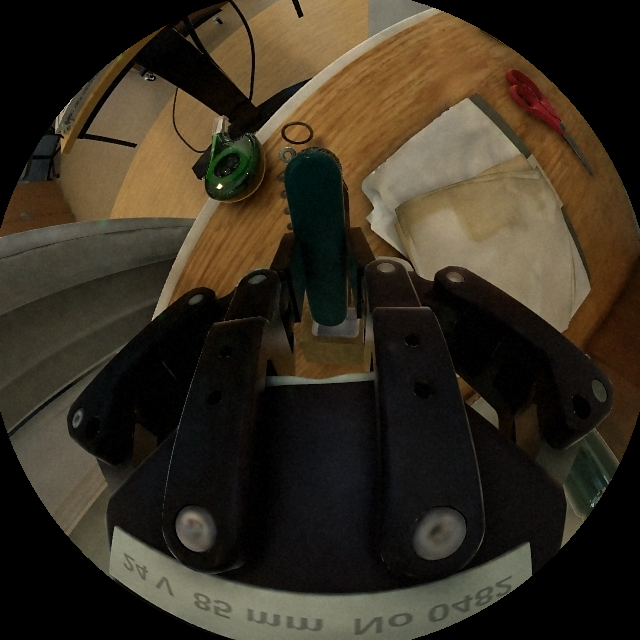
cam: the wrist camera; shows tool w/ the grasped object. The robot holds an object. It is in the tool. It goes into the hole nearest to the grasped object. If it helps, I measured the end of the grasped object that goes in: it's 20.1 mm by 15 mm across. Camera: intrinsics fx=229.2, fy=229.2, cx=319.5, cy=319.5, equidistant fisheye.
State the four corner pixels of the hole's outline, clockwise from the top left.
[317, 307], [357, 308], [356, 336], [312, 334]
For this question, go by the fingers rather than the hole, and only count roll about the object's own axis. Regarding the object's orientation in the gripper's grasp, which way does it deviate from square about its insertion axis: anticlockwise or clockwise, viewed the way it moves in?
Clockwise
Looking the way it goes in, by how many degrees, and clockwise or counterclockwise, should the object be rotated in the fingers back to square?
It should be rotated 6° counterclockwise back to square.
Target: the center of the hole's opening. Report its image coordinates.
[336, 321]
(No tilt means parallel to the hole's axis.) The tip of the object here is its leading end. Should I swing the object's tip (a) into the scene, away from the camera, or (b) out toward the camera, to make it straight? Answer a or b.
a
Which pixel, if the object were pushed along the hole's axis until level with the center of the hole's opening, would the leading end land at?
[331, 322]
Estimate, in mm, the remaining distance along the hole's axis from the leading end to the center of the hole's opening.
4.1 mm
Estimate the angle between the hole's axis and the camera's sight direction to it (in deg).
36 degrees
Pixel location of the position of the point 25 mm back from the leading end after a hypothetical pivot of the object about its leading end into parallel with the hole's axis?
[327, 287]
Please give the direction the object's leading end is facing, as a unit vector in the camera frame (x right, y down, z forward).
[0.11, 0.62, 0.77]
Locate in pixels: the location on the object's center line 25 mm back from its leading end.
[326, 286]
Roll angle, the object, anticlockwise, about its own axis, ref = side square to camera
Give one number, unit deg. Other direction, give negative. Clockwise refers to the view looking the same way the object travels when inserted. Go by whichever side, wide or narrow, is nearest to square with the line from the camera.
-9
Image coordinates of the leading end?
[330, 318]
